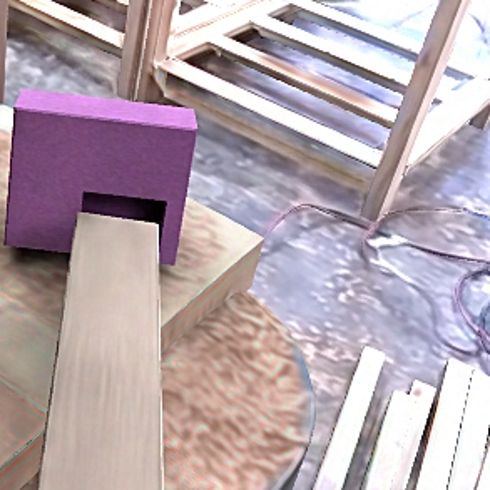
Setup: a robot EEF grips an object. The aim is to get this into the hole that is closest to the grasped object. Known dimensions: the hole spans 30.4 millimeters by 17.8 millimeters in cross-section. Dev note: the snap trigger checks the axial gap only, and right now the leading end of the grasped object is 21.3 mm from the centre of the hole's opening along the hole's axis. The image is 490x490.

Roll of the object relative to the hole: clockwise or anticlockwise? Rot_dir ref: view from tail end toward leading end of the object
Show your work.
Across its leading end, its midline runs from [73, 229] to [154, 242]
Matched to the hole, that would run from [73, 231] to [155, 240]
So it's rolled about 2° clockwise
So: clockwise
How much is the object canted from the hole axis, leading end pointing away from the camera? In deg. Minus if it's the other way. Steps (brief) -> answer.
If it were straight, the object would be seen about 25° from end-on
It's seen about 31° from end-on
Its tail end leans 31 - 25 = 6° further from the camera, so its leading end points nearer to the camera
So: -6
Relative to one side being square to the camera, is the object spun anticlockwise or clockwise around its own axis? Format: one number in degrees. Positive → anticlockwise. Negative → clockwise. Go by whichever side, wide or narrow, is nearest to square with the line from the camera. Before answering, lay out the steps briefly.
Across its leading end, its midline runs from [73, 229] to [154, 242]
Square to the camera, that would run from [73, 233] to [155, 238]
So it's rolled about 6° clockwise
So: -6
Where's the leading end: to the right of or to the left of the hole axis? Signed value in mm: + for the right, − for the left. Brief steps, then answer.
Leading end at [114, 236], hole at [121, 218]
Gap along the axis ≈ 21.3 mm
Pushed straight in, it lands at [115, 211]
Its miss has a component of 6.5 px to the left
Scale that way ≈ 2.76 px/mm
Offset = 6.5 / 2.76 = 2.4 mm
So: -2.4
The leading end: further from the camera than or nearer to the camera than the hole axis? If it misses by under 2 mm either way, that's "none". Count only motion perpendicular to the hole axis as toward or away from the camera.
nearer
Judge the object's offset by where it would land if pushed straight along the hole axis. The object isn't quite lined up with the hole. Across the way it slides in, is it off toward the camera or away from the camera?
toward
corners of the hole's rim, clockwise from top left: [82, 191], [167, 201], [160, 245], [77, 236]
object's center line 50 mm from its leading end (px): [108, 323]
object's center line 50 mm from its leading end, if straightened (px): [110, 308]
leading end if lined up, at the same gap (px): [120, 244]
